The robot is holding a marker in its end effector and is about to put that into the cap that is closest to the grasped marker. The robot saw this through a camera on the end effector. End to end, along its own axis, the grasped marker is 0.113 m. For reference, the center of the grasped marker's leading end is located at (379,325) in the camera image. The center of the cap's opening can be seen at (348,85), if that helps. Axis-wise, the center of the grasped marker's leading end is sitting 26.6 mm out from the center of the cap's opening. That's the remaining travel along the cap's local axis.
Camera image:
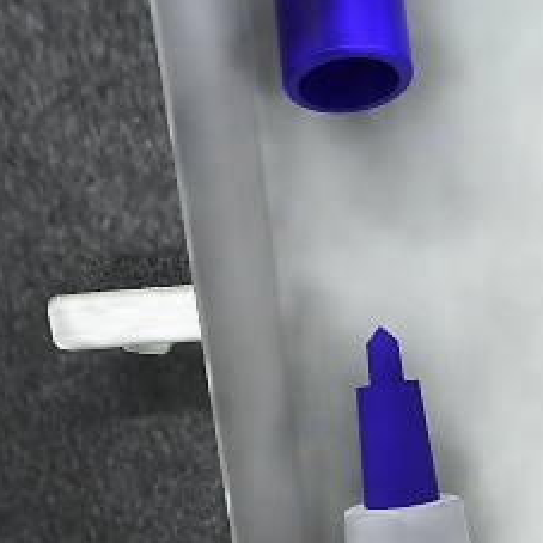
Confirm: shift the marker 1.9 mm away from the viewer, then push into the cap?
Yes. It's already straight, so go ahead.
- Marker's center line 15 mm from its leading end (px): (395,448)
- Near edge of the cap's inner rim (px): (345,58)
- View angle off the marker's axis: 83°
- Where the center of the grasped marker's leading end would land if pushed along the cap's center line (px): (350,76)
